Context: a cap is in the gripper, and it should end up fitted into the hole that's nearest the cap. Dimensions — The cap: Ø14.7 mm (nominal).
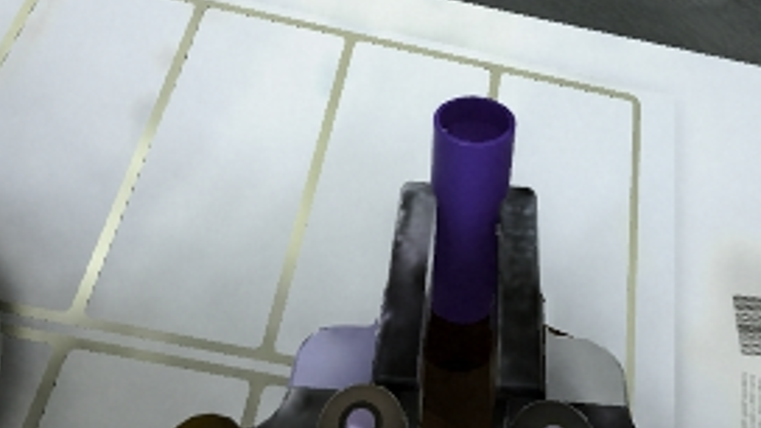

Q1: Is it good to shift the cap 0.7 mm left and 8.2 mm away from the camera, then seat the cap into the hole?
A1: No. That move goes the wrong way. Swing the cap's rear end 3° left and 8° away from the camera, pivoting on its leading end. Move the cap 0.7 mm left and 8.2 mm towards the camera. Then slide it straight in.

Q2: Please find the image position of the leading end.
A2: (461, 293)

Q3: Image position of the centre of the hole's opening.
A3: (458, 338)

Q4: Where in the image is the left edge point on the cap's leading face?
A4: (425, 292)

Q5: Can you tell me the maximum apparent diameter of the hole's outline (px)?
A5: 82 px

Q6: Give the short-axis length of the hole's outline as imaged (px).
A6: 62 px

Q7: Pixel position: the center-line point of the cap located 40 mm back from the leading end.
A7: (473, 137)

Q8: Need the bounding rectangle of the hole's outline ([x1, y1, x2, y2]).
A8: [417, 309, 499, 371]

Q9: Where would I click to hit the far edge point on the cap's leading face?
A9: (461, 265)

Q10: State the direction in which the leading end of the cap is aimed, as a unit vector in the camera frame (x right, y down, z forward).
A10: [-0.04, 0.86, 0.51]

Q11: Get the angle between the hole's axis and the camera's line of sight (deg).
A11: 45°

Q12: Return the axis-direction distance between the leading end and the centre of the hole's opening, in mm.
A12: 3.8 mm

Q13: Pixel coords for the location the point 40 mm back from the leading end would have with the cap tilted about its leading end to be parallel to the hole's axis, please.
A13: (460, 120)

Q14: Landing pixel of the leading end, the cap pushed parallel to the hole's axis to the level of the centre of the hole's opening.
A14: (461, 308)

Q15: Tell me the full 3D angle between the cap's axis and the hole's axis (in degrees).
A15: 8°
